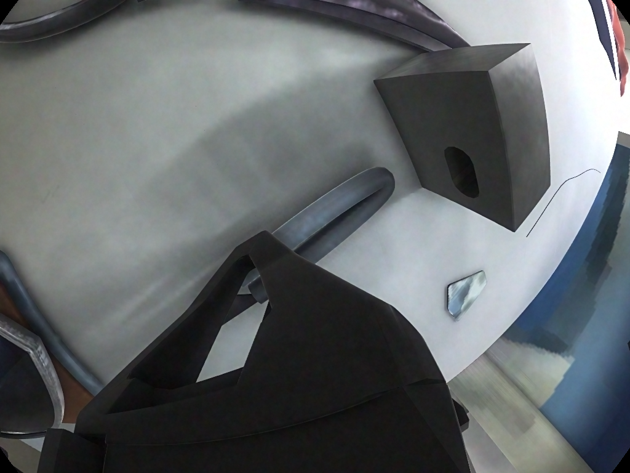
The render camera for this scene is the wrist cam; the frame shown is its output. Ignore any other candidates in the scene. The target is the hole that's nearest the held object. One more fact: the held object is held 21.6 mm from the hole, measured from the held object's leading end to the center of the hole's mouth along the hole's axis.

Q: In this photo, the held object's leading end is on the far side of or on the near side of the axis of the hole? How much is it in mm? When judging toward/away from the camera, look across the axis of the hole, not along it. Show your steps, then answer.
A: Leading end at (391, 174), hole at (462, 173)
Gap along the axis ≈ 21.6 mm
Pushed straight in, it lands at (427, 146)
Its miss has a component of 10.5 px to the far side
Scale that way ≈ 1.26 px/mm
Offset = 10.5 / 1.26 = 8.3 mm
Answer: far side, 8.3 mm
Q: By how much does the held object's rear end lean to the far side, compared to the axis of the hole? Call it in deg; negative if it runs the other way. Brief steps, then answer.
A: If it were straight, the held object would be seen about 69° from end-on
It's seen about 65° from end-on
Its rear end leans 69 - 65 = 4° to the near side, so its leading end points to the far side
Answer: -4
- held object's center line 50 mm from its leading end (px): (289, 252)
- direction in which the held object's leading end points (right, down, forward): [0.79, -0.61, 0.07]
